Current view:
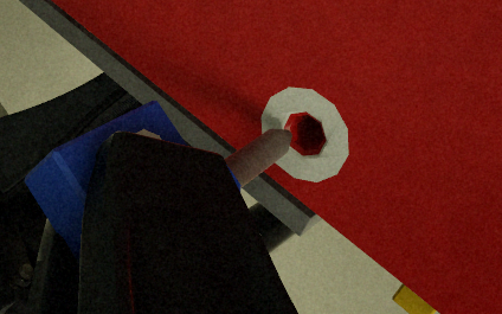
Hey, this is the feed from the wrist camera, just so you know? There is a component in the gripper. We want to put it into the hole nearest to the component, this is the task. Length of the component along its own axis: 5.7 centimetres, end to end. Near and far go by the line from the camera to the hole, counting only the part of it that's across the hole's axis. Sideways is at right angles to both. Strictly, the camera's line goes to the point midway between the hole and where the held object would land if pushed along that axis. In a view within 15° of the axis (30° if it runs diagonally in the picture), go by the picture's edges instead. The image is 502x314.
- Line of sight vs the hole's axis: 36 degrees
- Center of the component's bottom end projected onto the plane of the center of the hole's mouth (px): (291, 131)
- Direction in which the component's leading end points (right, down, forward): [0.62, -0.28, 0.73]

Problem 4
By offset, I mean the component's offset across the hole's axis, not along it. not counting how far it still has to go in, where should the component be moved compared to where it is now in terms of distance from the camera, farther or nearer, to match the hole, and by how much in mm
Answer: nearer, 2.0 mm

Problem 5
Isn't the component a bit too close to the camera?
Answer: No
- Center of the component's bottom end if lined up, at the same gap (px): (298, 137)
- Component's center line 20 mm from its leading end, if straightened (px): (231, 166)
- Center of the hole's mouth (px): (302, 134)
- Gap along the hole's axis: 1.6 mm

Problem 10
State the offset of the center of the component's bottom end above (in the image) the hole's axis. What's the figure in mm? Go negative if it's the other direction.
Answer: +1.7

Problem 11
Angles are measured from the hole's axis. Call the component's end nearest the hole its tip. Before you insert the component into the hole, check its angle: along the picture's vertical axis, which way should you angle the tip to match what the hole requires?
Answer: Down
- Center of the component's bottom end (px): (287, 134)
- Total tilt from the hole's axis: 3 degrees
